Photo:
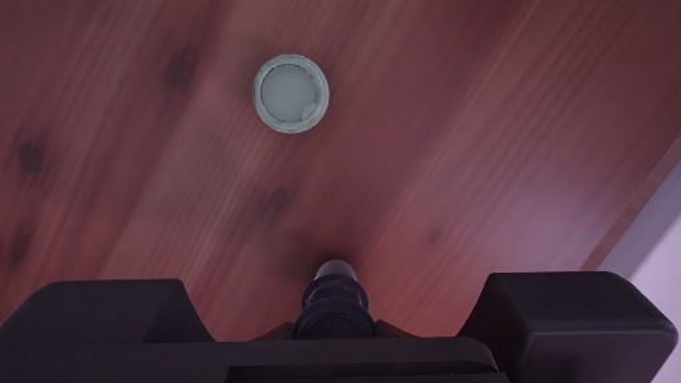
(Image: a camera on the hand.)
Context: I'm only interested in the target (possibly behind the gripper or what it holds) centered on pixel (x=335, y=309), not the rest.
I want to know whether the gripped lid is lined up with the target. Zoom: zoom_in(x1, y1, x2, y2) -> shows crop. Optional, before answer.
zoom_in(220, 183, 420, 383)
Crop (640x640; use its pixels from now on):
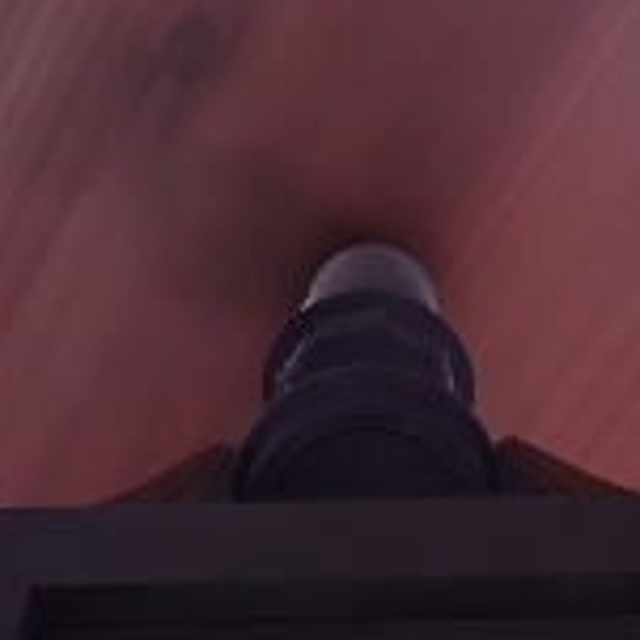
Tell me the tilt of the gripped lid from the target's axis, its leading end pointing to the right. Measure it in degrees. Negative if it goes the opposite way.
-2.0
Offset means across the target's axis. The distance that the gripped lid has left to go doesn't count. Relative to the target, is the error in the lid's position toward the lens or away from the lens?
Toward the lens
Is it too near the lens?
Yes
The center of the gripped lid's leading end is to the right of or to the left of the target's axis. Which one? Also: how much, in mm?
Right, 0.2 mm
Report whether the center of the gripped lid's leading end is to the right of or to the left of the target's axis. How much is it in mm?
Right, 0.2 mm
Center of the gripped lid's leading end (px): (366, 490)
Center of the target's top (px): (368, 404)
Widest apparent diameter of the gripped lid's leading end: 272 px
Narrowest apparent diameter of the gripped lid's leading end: 246 px
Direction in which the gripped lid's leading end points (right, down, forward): [-0.03, -0.19, 0.98]
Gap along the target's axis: 34.5 mm
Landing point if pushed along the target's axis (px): (371, 363)
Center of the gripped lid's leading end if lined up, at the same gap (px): (362, 538)
